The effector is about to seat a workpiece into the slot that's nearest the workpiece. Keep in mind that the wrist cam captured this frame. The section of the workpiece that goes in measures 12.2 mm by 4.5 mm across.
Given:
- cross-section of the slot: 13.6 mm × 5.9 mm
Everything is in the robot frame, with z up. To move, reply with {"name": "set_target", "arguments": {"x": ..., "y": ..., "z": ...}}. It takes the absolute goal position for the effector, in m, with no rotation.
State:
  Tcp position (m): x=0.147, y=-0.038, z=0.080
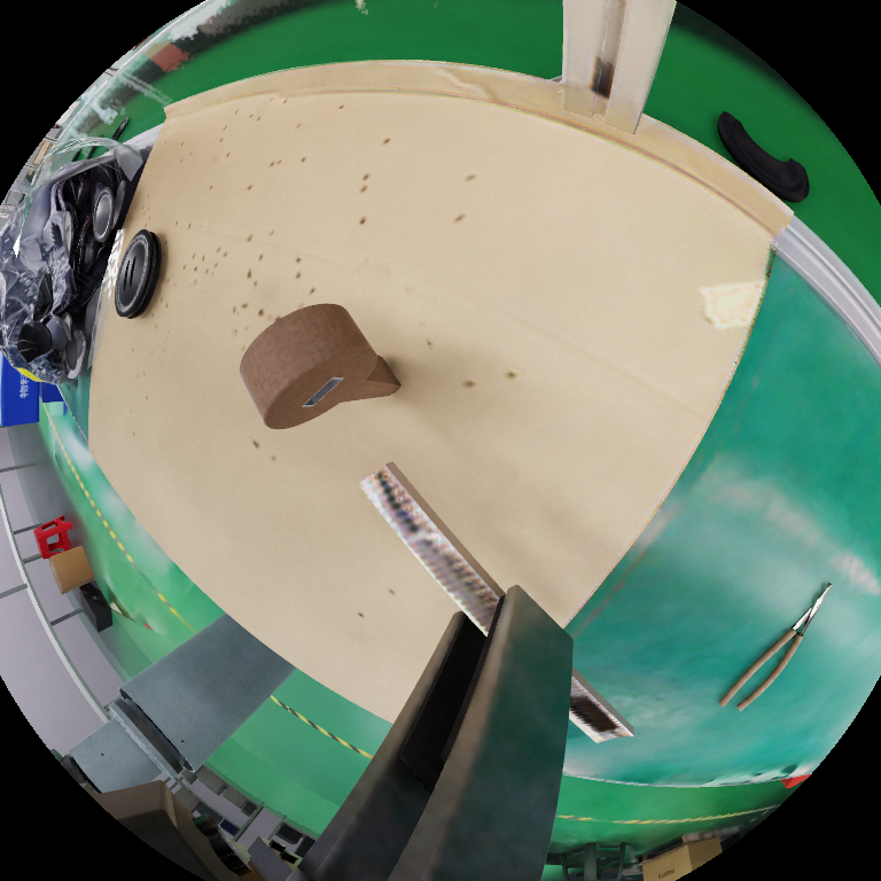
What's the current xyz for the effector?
x=0.147, y=-0.038, z=0.080
